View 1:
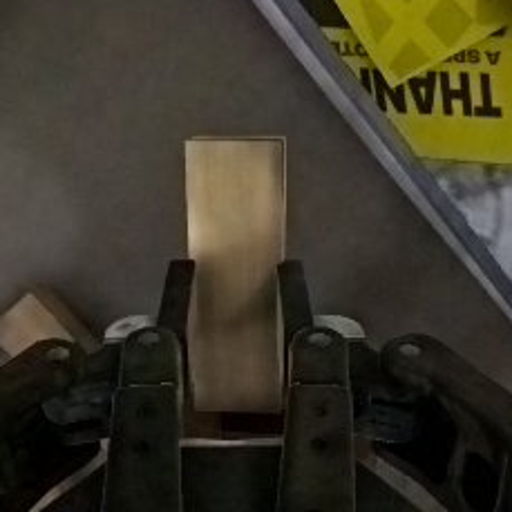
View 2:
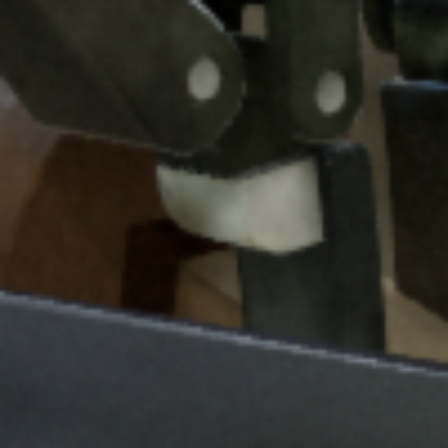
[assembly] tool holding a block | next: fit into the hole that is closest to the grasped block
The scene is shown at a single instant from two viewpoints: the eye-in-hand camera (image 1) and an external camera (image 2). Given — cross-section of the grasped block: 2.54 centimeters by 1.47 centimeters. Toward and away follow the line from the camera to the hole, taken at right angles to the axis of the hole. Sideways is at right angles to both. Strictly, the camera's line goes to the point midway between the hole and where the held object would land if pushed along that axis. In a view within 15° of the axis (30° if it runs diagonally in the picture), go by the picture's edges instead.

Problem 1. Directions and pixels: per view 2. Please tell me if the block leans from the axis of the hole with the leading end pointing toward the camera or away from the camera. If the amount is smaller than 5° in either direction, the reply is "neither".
neither
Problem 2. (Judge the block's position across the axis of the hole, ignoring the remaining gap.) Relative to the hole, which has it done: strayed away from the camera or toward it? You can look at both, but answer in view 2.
away
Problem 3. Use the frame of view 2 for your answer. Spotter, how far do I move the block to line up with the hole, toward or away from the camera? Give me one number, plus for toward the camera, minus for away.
+7.9 mm
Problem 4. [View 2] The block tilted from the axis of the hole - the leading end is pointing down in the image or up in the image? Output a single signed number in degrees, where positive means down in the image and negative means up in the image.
0
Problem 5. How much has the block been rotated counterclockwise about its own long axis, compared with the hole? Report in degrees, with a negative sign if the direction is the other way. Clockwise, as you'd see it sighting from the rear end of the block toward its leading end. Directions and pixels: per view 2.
+3
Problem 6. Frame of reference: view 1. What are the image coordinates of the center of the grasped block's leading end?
[239, 402]
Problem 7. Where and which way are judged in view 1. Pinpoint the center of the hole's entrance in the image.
[260, 420]
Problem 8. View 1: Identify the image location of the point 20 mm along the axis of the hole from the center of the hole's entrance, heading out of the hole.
[261, 357]
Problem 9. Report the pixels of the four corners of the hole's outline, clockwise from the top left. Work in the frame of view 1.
[220, 405], [308, 410], [304, 436], [210, 429]
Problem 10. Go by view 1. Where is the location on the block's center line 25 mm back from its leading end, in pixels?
[238, 323]
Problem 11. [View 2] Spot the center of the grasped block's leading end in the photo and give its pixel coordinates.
[237, 285]
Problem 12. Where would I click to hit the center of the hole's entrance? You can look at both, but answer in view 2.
[193, 260]
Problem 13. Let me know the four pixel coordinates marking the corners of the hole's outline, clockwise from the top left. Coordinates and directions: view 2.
[127, 225], [265, 198], [252, 292], [117, 324]
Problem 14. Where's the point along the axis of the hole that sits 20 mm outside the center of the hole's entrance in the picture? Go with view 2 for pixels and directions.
[275, 315]
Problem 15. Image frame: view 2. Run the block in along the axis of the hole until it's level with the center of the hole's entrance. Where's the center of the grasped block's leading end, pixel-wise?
[224, 276]
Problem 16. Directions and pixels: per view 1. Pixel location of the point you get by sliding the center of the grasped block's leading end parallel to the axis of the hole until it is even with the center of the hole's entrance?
[239, 412]
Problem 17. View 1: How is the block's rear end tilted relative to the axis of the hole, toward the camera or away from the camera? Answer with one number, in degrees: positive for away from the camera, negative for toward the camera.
+1
